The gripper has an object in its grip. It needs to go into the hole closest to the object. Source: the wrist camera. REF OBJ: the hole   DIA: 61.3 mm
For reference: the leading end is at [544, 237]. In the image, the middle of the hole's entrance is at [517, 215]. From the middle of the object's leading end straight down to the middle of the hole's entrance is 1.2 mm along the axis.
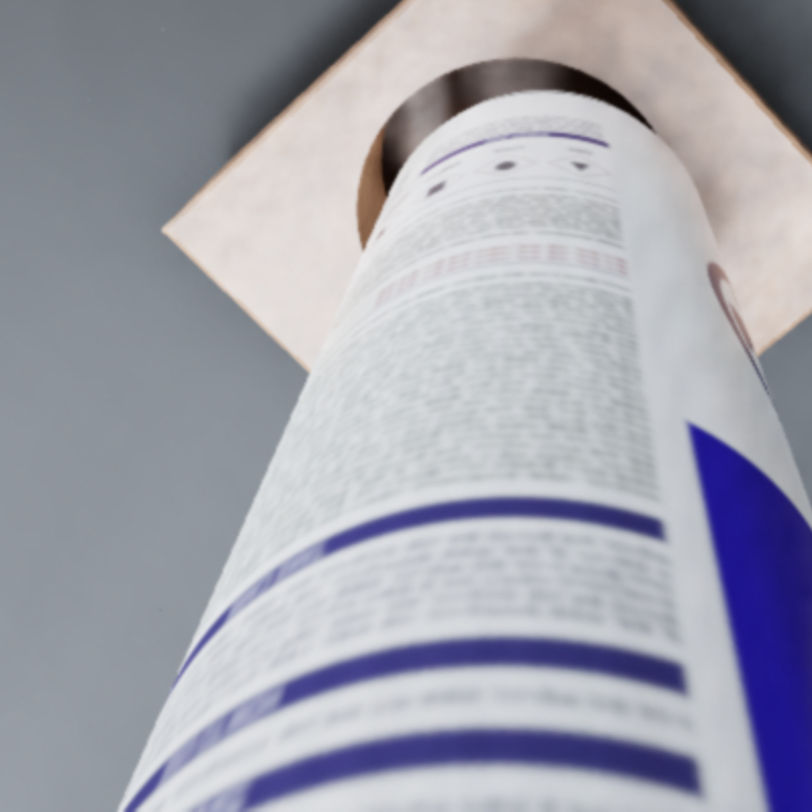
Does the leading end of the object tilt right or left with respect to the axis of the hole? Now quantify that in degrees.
right, 1 degree
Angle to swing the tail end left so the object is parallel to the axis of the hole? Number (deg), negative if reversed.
-1
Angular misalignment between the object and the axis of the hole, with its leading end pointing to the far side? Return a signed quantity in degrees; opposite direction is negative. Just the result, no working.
-1
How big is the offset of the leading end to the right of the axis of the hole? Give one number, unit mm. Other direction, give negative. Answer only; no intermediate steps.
5.3
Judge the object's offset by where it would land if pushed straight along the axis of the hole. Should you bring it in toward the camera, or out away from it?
In toward the camera
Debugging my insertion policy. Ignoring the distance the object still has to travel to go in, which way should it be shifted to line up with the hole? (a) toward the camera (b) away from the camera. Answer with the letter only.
a
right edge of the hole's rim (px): [678, 223]
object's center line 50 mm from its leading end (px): [538, 385]
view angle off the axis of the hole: 22 degrees
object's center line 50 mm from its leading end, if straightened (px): [542, 376]
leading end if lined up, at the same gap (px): [517, 217]
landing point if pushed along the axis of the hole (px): [544, 234]
